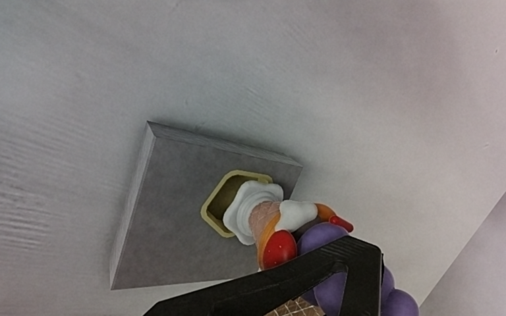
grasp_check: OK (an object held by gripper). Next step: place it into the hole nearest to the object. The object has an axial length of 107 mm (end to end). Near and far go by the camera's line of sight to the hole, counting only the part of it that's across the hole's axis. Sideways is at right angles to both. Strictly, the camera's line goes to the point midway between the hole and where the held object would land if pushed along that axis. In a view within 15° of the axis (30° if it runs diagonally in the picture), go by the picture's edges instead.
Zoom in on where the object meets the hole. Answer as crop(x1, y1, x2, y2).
crop(180, 66, 430, 316)
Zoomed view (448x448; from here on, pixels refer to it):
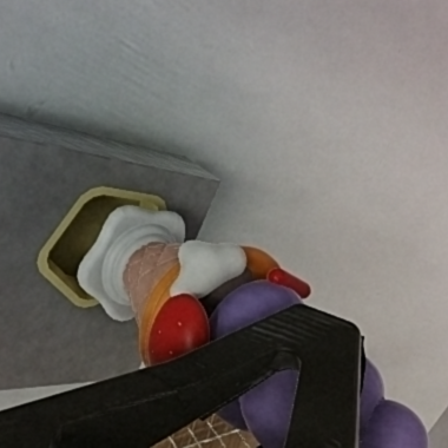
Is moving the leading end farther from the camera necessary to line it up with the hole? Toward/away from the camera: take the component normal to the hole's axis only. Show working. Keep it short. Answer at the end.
Leading end at [134, 259], hole at [108, 247]
Gap along the axis ≈ 7.5 mm
Pushed straight in, it lands at [124, 247]
Its miss has a component of 10.7 px farther from the camera
Scale that way ≈ 2.07 px/mm
Offset = 10.7 / 2.07 = 5.2 mm
Final answer: no
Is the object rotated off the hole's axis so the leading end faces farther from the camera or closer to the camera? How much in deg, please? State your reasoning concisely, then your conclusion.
If it were straight, the object would be seen about 45° from end-on
It's seen about 40° from end-on
Its tail end leans 45 - 40 = 5° closer to the camera, so its leading end points farther from the camera
Final answer: farther, 5°
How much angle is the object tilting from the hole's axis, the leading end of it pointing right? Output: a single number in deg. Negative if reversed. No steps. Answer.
-8
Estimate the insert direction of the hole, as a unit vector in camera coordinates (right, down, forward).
[-0.46, -0.39, 0.80]
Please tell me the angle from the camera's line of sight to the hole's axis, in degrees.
42°
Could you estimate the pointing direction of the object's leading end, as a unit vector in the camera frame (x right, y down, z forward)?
[-0.51, -0.22, 0.83]
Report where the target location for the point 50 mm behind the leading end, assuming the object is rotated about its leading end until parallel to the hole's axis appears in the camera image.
[221, 362]
